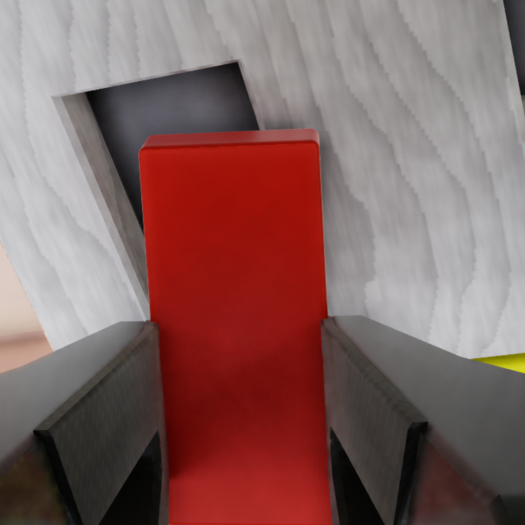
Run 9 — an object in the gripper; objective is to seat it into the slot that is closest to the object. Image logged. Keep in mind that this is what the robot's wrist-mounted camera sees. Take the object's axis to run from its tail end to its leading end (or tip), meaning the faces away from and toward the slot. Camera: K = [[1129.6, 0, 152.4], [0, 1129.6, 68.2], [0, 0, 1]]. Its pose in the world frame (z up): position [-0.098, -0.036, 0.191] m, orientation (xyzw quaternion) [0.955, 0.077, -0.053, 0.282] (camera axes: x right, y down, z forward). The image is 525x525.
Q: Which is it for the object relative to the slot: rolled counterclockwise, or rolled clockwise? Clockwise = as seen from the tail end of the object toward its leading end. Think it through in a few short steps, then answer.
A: Across its leading end, its midline runs from (159, 317) to (328, 314)
Matched to the slot, that would run from (162, 332) to (325, 299)
So it's rolled about 11° clockwise
=> clockwise
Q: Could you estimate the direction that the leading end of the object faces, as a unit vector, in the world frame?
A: [0.05, -0.40, -0.92]
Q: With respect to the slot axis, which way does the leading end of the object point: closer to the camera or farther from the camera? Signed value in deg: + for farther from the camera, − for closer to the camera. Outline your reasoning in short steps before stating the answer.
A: If it were straight, the object would be seen about 45° from end-on
It's seen about 21° from end-on
Its tail end leans 45 - 21 = 24° closer to the camera, so its leading end points farther from the camera
=> 24
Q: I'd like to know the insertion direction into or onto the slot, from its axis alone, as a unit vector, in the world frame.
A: [0.00, 0.00, -1.00]
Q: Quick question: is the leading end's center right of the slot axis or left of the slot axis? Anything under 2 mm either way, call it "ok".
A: right
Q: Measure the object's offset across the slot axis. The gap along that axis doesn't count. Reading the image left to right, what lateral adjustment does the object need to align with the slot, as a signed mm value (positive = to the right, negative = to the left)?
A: -5.9 mm
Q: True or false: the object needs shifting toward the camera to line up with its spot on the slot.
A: True
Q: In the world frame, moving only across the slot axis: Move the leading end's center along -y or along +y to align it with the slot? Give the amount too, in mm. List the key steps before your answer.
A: Move right ≈ -5.9 mm, along [1.00, 0.05, 0.00]
Move farther from the camera ≈ -0.8 mm, along [0.05, -1.00, 0.00]
y: -5.9 × 0.05 + -0.8 × -1.0 = 0.5 mm
=> 0.5 mm +y
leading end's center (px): (243, 316)
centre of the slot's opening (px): (203, 235)
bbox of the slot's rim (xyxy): [54, 61, 336, 377]
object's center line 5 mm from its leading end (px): (240, 333)
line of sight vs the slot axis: 41 degrees
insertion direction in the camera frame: [0.15, -0.53, 0.84]
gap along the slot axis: 11.7 mm
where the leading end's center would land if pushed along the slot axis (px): (250, 247)
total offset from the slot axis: 5.9 mm
